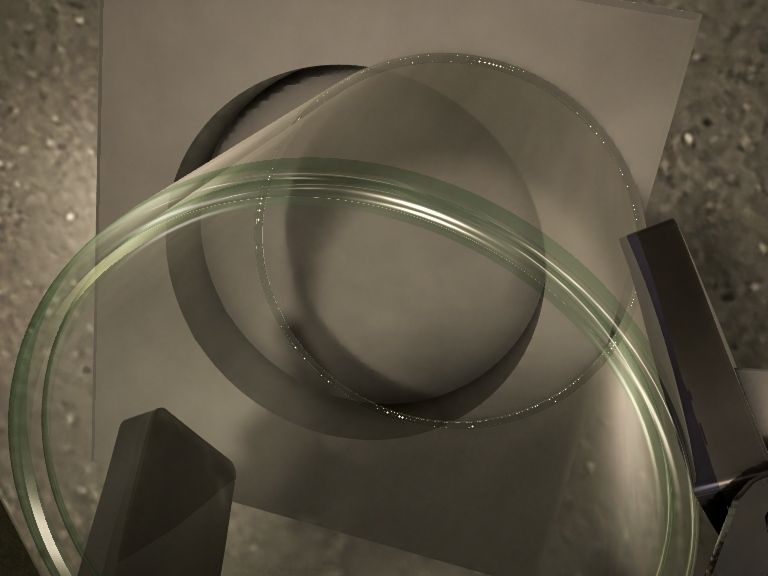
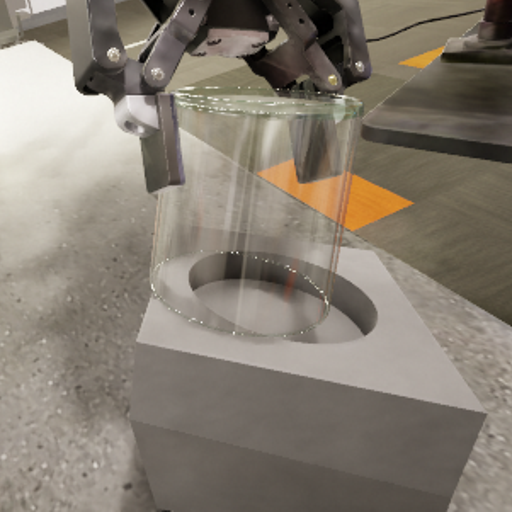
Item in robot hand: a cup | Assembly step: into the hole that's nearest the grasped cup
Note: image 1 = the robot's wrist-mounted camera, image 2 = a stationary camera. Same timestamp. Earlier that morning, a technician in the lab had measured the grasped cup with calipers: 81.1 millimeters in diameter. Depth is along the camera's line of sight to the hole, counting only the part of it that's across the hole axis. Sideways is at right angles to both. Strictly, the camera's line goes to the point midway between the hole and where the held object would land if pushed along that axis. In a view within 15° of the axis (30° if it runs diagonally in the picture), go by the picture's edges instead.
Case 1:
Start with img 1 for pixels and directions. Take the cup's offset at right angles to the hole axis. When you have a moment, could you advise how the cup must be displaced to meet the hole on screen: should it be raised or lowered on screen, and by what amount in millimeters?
Lowered, 4.7 mm
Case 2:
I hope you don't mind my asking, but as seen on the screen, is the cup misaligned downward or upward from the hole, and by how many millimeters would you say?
Upward, 4.7 mm
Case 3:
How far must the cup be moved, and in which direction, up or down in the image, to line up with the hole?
4.7 mm down
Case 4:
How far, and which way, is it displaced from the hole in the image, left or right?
21.1 mm right
